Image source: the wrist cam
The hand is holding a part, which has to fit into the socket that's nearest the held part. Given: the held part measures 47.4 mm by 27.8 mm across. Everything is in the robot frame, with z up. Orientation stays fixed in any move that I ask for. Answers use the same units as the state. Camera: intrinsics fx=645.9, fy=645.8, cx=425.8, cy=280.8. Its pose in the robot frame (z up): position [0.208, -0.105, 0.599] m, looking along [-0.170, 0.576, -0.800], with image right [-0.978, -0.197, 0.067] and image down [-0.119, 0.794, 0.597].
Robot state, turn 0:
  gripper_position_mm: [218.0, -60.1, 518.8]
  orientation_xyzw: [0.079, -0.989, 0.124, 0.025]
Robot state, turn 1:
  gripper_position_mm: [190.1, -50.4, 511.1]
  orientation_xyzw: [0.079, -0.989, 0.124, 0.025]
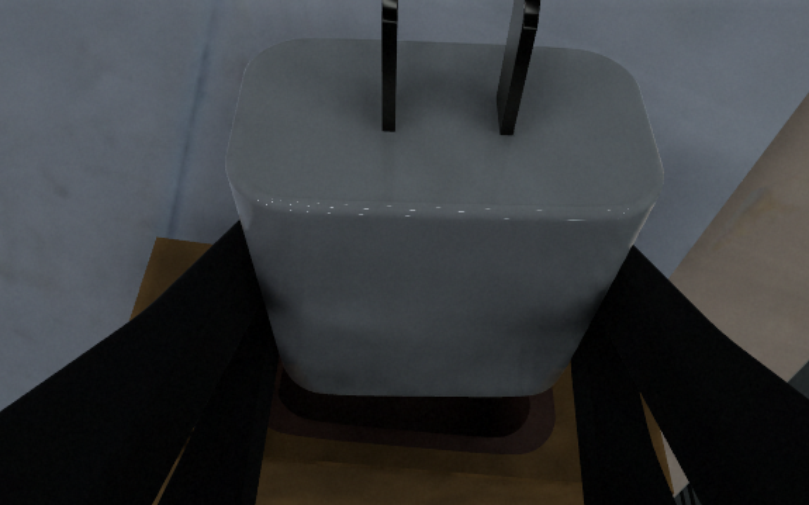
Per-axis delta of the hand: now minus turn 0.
[-27.9, 9.7, -7.7]

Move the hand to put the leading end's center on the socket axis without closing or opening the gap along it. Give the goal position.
[189.8, -51.4, 508.1]
